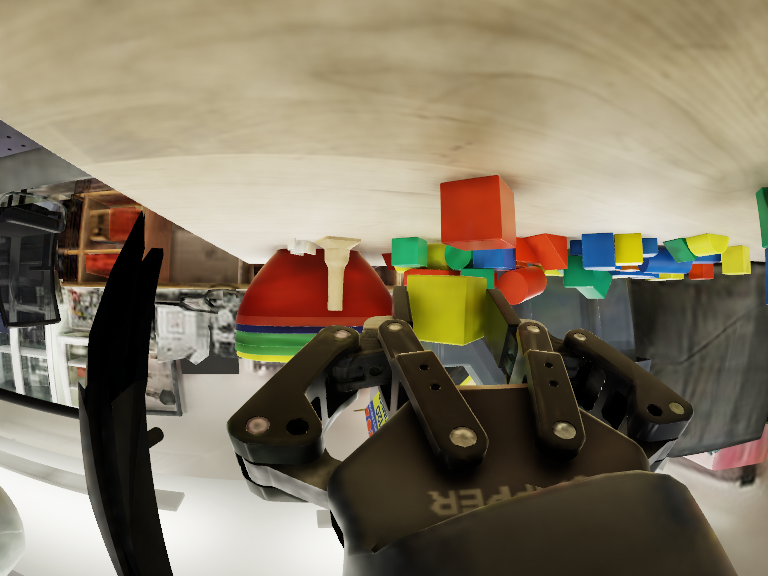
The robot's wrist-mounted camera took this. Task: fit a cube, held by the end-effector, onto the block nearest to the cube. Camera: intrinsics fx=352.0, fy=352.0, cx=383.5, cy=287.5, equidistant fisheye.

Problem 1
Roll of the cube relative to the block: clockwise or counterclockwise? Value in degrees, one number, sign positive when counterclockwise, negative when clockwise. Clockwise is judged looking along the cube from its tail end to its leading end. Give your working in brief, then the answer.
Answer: Across its leading end, its midline runs from (421, 275) to (477, 276)
Matched to the block, that would run from (422, 275) to (477, 276)
So it's rolled about 1° clockwise
So: -1

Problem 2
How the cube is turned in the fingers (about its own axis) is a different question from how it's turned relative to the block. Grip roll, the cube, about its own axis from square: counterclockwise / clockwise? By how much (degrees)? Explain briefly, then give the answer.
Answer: Across its leading end, its midline runs from (421, 275) to (477, 276)
Square in the fingers, that would run from (418, 275) to (478, 277)
So it's rolled about 34° counterclockwise
So: counterclockwise, 34°

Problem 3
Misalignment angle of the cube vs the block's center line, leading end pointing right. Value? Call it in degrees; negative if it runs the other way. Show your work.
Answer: Leading end at (448, 276)
20 mm back along its center line: (447, 318)
If it were straight, that would be at (448, 319)
The difference has a component of 1.3 px left
At about 2.12 px/mm, that's 1.3 / 2.12 = 0.6 mm
Its tail end leans asin(0.6 / 20) = 2° that way, so its leading end points right
So: 2

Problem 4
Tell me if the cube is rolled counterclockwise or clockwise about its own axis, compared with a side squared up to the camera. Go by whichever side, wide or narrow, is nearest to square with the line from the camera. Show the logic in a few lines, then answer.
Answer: Across its leading end, its midline runs from (421, 275) to (477, 276)
Square to the camera, that would run from (418, 275) to (479, 277)
So it's rolled about 23° counterclockwise
So: counterclockwise

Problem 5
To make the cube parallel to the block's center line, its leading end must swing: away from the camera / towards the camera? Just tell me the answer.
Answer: away
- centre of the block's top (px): (480, 245)
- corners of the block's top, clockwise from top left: (440, 243), (502, 239), (517, 248), (463, 251)
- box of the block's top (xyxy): [440, 239, 517, 251]
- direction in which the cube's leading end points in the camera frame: [0.03, -1.00, -0.02]
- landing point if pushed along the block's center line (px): (448, 244)
